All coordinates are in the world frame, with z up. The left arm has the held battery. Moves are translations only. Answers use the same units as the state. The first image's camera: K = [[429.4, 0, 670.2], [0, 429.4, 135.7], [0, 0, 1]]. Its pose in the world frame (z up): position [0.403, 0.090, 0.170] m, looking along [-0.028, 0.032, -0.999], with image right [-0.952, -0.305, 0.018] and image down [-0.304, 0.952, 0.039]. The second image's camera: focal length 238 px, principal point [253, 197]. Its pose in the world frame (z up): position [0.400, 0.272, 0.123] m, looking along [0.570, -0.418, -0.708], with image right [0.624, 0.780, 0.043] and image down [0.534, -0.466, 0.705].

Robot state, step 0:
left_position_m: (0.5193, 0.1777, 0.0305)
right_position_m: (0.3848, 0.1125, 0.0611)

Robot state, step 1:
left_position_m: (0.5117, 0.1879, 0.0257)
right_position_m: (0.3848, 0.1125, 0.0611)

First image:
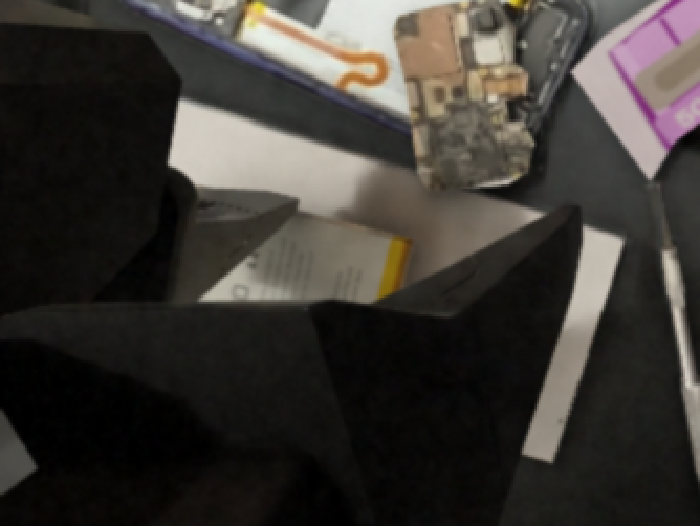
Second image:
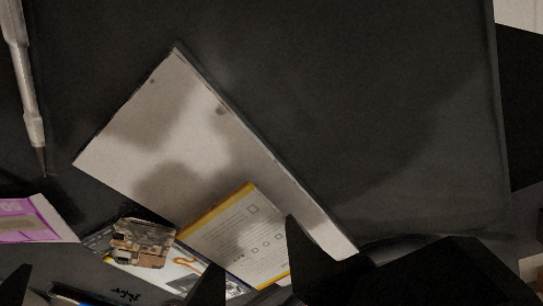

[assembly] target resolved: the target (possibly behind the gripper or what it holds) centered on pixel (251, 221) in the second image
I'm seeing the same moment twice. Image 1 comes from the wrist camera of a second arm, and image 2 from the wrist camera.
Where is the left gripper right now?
(0.5117, 0.1879, 0.0257)
